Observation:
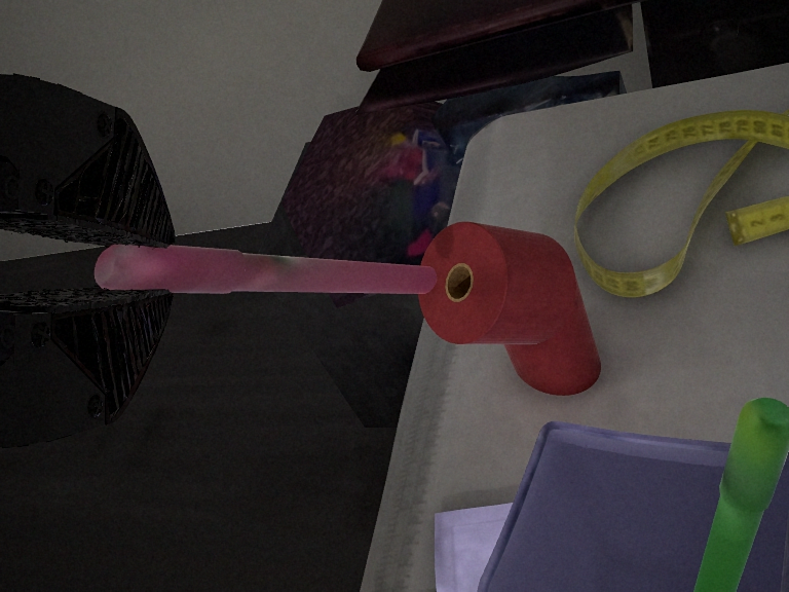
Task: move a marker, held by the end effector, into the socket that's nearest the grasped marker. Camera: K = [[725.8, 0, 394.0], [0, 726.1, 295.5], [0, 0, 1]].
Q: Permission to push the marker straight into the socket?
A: No. Swing the marker's back end 12° away from the camera, pivoting on its leading end. Shift the marker 1.8 mm toward the camera. Then slide it straight in.
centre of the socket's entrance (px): (459, 282)
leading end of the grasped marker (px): (430, 279)
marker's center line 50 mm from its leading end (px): (348, 275)
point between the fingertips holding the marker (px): (158, 268)
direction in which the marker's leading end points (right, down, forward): [0.60, 0.01, 0.80]
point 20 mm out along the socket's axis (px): (423, 279)
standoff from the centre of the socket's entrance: 14.8 mm
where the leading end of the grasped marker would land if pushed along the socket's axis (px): (455, 282)
